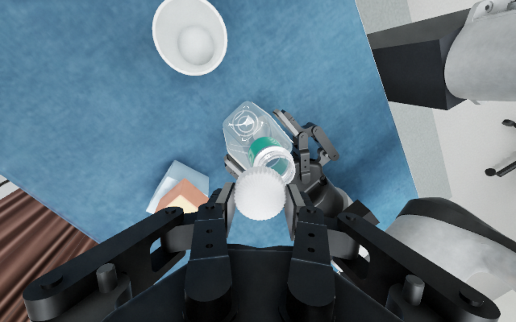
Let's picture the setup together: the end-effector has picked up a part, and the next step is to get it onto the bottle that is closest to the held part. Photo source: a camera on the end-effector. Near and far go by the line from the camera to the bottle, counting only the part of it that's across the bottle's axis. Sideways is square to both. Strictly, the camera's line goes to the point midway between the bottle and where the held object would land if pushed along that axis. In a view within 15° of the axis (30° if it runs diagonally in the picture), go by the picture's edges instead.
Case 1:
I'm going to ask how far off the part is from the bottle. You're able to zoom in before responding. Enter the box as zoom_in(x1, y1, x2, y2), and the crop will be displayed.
zoom_in(180, 120, 340, 280)
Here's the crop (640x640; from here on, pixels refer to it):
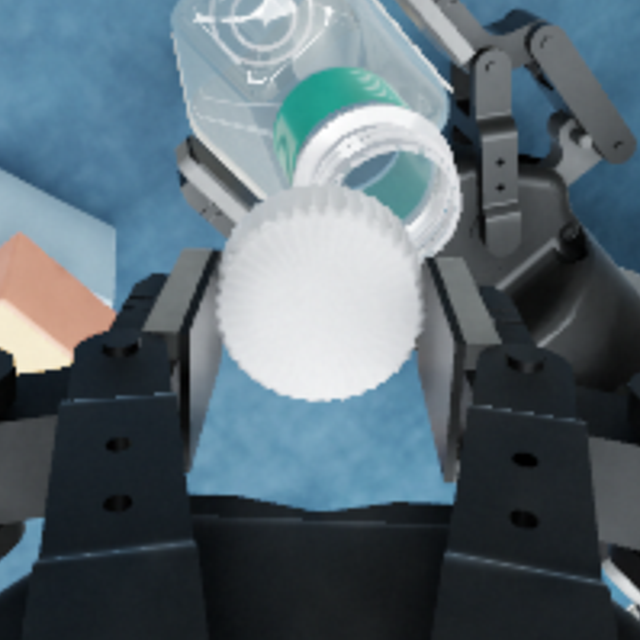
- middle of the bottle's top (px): [392, 211]
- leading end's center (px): [320, 276]
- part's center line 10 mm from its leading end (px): [319, 299]
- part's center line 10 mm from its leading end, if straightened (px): [331, 305]
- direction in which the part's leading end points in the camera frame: [0.02, -0.27, 0.96]
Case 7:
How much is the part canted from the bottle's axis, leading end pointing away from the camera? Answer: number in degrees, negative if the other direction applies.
11
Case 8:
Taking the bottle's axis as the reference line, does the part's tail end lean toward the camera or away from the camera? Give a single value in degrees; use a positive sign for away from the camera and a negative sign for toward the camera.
-11
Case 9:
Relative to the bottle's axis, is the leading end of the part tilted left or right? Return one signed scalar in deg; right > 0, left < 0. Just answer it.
8
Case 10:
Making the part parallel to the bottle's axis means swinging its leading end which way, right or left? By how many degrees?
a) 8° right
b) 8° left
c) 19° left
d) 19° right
b
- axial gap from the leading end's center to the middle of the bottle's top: 22.3 mm
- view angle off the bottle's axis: 30°
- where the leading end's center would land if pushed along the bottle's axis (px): [298, 224]
